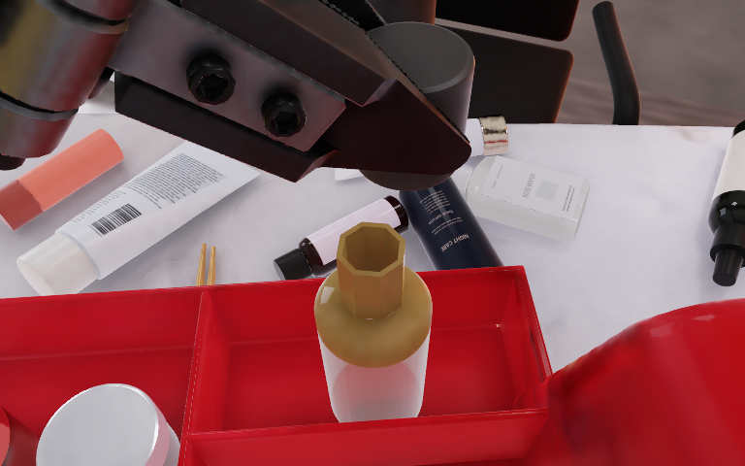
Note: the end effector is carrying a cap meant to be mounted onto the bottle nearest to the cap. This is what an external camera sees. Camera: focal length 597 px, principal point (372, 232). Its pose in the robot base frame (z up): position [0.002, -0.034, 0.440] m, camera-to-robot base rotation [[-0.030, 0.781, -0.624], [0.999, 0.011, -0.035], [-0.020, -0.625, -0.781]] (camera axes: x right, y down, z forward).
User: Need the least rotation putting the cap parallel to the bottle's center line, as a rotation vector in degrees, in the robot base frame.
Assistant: [1, 1, 0]
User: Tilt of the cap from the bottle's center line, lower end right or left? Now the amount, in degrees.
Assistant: left, 0.7°
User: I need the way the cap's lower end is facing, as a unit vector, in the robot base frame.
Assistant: [0.02, -0.01, -1.00]
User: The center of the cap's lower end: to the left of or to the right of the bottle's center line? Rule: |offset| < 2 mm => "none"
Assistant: right
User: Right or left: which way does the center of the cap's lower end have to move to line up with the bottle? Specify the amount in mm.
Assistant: left, 7.9 mm
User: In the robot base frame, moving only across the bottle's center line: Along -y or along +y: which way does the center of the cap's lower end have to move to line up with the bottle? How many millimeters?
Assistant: -y, 7.9 mm
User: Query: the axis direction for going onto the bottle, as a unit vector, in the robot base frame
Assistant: [0.00, 0.00, -1.00]
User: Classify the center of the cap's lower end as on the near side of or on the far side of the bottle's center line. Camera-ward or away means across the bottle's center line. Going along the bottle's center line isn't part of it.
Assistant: near side
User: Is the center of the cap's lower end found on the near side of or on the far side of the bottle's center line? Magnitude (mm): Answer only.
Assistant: near side, 1.2 mm
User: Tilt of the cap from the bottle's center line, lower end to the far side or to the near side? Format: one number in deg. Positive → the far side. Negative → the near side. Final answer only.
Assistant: -1.1
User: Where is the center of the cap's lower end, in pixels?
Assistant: (406, 153)
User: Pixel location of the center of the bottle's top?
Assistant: (370, 248)
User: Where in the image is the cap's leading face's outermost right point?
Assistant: (461, 154)
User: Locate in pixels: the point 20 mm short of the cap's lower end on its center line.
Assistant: (410, 68)
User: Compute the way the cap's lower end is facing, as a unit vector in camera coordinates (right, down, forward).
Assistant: [0.01, 0.64, 0.77]
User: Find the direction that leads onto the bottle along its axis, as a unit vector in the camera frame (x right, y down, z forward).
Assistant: [0.02, 0.62, 0.78]
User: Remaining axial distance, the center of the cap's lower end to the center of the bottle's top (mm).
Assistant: 32.7 mm
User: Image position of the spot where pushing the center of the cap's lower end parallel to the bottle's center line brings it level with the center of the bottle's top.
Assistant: (403, 252)
